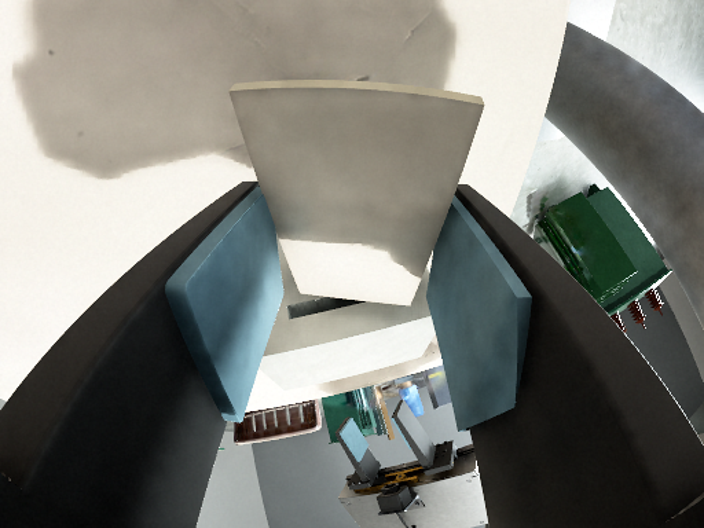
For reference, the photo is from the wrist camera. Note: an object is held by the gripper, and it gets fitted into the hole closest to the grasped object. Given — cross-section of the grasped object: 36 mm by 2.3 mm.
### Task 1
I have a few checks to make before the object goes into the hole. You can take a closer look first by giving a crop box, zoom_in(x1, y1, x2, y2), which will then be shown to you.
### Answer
zoom_in(100, 0, 480, 380)
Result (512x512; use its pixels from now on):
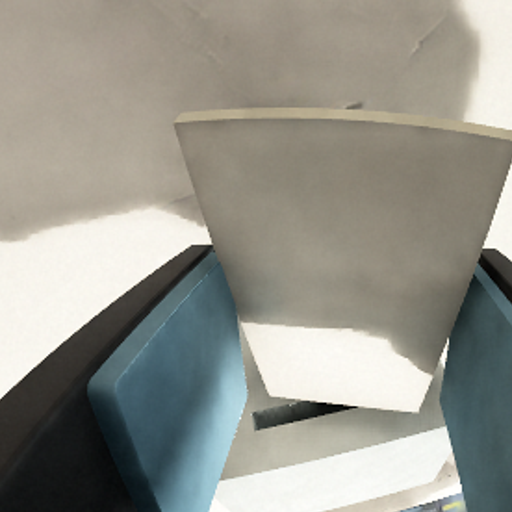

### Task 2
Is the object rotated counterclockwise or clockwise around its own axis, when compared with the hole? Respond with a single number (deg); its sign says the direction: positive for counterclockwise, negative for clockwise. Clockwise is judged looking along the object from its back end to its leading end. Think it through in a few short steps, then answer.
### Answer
Across its leading end, its midline runs from (270, 391) to (417, 408)
Matched to the hole, that would run from (270, 417) to (413, 382)
So it's rolled about 22° clockwise
Answer: -22

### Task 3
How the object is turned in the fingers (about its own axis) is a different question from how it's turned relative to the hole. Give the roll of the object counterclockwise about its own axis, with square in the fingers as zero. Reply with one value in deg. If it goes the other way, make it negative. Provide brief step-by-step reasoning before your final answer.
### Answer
Across its leading end, its midline runs from (270, 391) to (417, 408)
Square in the fingers, that would run from (269, 398) to (417, 401)
So it's rolled about 6° clockwise
Answer: -6

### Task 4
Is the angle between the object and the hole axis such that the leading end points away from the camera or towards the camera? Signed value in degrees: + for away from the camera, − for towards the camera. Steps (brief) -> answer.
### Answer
If it were straight, the object would be seen about 28° from end-on
It's seen about 23° from end-on
Its back end leans 28 - 23 = 5° towards the camera, so its leading end points away from the camera
Answer: +5

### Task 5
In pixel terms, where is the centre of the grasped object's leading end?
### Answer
(343, 400)

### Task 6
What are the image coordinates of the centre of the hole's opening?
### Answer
(328, 404)

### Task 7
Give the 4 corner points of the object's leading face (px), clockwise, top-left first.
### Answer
(271, 387), (418, 403), (417, 412), (269, 395)

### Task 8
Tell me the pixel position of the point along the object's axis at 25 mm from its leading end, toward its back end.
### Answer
(342, 348)

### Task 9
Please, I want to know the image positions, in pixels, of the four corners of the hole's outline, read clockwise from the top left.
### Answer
(251, 412), (398, 378), (405, 395), (254, 431)

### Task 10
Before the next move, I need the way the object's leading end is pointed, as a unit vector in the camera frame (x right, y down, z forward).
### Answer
[0.01, 0.48, 0.88]

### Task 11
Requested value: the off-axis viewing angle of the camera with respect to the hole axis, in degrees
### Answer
28

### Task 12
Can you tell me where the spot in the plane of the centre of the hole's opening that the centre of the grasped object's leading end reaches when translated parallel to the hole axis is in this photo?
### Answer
(343, 408)

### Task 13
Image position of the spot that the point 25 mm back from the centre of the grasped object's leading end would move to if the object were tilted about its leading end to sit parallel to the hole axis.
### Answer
(341, 338)
